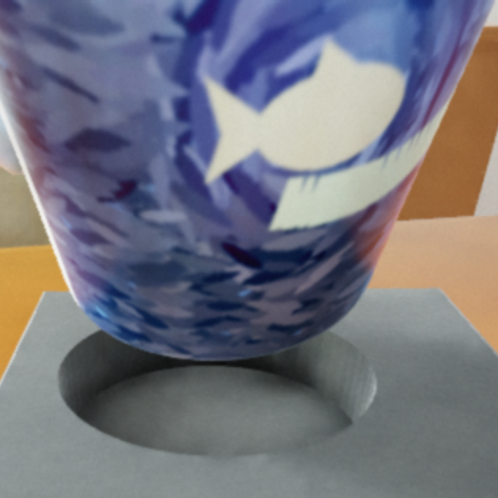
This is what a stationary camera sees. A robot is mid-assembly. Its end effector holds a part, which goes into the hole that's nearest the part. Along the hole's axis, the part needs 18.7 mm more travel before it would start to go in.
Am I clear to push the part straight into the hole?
Not yet. Tilt the part's top 14° away from the camera, pivoting on its lower end. Move the part 0.5 mm right and 10.3 mm towards the camera. Then slide it straight in.
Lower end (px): (215, 268)
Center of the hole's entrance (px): (214, 367)
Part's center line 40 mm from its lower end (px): (220, 54)
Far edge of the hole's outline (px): (216, 307)
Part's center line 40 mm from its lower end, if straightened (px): (223, 42)
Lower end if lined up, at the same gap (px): (217, 285)
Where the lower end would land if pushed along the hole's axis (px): (212, 347)
